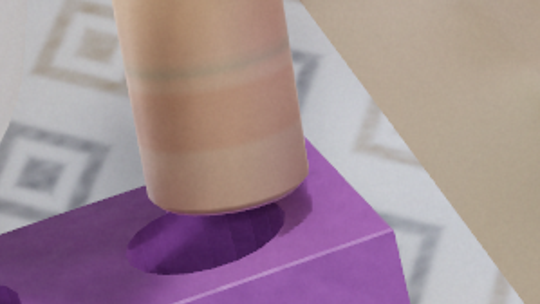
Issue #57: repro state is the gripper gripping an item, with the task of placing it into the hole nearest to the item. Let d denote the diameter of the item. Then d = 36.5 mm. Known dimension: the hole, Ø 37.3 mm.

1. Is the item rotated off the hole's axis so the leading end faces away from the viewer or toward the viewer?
toward
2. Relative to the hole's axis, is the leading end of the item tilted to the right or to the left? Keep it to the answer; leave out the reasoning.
left
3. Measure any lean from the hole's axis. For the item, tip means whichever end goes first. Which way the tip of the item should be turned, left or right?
It should be turned to the right.
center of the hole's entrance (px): (204, 234)
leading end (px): (230, 192)
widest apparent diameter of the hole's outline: 164 px
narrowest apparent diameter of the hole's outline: 68 px
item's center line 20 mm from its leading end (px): (215, 107)
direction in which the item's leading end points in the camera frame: [0.16, 0.92, 0.35]
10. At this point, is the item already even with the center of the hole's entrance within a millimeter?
no
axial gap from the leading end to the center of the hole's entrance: 8 mm
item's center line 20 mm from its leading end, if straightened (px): (208, 111)
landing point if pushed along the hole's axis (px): (238, 224)
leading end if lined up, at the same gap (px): (195, 201)
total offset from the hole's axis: 8 mm
